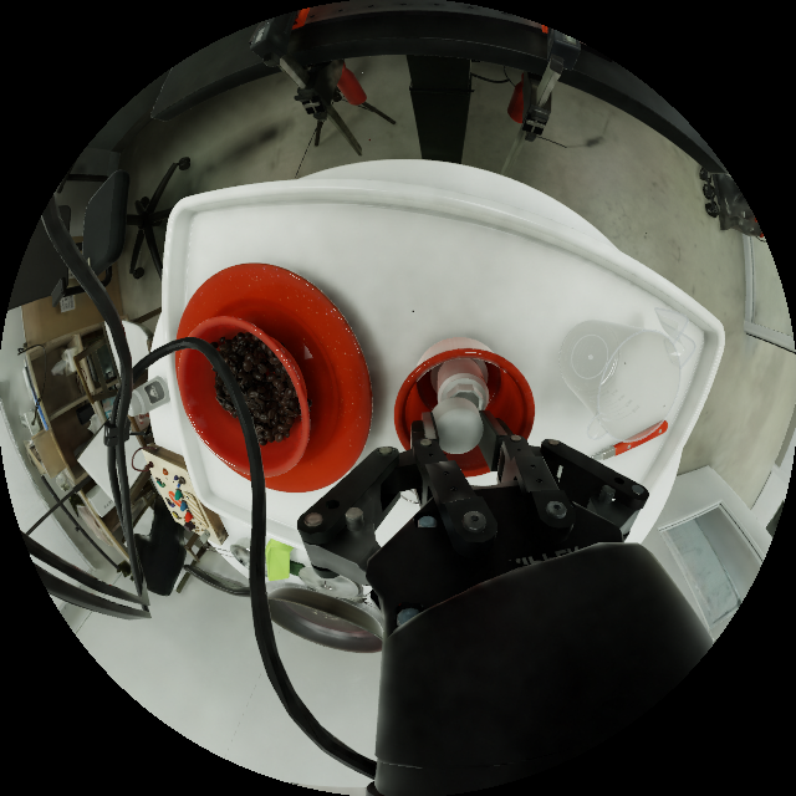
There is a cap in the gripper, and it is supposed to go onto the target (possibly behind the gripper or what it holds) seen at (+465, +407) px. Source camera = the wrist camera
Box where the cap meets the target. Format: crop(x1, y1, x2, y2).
crop(410, 350, 540, 480)
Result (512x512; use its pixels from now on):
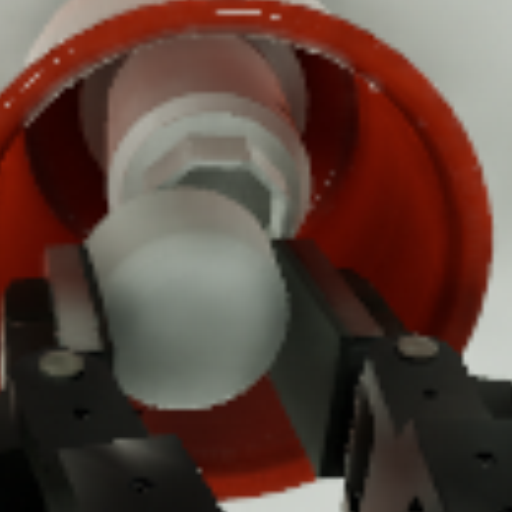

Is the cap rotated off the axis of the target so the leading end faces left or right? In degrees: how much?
left, 8°

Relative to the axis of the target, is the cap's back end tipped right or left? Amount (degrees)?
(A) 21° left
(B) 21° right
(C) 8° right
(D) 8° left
C

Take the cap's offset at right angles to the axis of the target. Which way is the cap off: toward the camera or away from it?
Away from the camera, 1.7 mm.

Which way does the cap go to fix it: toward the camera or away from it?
Toward the camera, 1.7 mm.

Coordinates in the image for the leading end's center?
(175, 282)

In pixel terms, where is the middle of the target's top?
(218, 228)

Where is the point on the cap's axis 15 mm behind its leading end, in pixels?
(192, 328)

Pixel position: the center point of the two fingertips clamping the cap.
(172, 299)

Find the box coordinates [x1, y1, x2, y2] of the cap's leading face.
[72, 187, 273, 370]

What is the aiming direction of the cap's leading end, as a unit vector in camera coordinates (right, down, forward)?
[0.01, -0.37, 0.93]

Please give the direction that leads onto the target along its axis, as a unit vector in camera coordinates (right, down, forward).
[0.15, -0.38, 0.91]

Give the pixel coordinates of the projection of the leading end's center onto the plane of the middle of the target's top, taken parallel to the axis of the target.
(172, 244)

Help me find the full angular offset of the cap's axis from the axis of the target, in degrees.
8°
